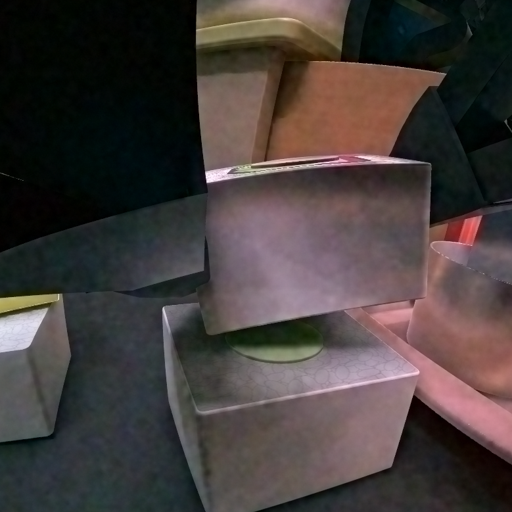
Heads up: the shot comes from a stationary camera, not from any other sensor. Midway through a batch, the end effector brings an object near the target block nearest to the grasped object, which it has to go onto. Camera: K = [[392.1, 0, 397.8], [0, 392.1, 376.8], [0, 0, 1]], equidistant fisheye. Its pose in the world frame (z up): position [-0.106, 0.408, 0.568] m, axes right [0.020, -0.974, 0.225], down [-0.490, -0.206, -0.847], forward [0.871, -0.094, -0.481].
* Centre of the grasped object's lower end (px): [304, 279]
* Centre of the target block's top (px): [278, 332]
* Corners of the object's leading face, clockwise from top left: [219, 267], [366, 244], [428, 301], [207, 340]
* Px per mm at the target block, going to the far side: 2.4
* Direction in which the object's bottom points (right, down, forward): [-0.01, 0.82, 0.58]
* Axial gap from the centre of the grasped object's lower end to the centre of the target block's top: 6 mm
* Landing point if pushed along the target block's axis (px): [300, 309]

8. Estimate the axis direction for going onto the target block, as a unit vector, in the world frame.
[0.00, 0.00, -1.00]

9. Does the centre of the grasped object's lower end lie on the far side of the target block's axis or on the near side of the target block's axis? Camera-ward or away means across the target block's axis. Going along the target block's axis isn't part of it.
Far side

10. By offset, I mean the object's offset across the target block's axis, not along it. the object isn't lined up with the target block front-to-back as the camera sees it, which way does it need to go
forward, toward the camera

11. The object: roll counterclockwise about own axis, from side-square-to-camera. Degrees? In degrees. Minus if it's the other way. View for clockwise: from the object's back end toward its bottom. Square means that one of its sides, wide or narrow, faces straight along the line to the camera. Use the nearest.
6

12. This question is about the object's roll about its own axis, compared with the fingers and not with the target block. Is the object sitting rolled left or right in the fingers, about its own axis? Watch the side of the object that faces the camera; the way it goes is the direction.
Left

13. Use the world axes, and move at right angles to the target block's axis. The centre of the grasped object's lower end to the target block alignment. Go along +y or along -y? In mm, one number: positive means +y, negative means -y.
1

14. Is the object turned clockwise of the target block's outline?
Yes.

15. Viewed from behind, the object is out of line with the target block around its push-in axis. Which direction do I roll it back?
Counterclockwise

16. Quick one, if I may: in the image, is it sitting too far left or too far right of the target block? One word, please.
right

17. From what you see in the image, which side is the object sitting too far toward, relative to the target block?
The right

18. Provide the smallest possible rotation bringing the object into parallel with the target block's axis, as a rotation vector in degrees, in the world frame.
[12, 6, 0]

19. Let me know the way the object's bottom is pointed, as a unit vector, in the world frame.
[0.10, -0.22, -0.97]

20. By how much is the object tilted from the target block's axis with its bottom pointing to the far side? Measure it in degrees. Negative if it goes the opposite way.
3

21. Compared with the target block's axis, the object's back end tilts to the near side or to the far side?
Near side

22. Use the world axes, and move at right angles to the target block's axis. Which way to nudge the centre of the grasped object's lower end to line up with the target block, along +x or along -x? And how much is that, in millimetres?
12 mm -x

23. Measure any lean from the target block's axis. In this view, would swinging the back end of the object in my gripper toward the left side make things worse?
Yes

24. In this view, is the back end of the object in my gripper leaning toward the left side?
Yes
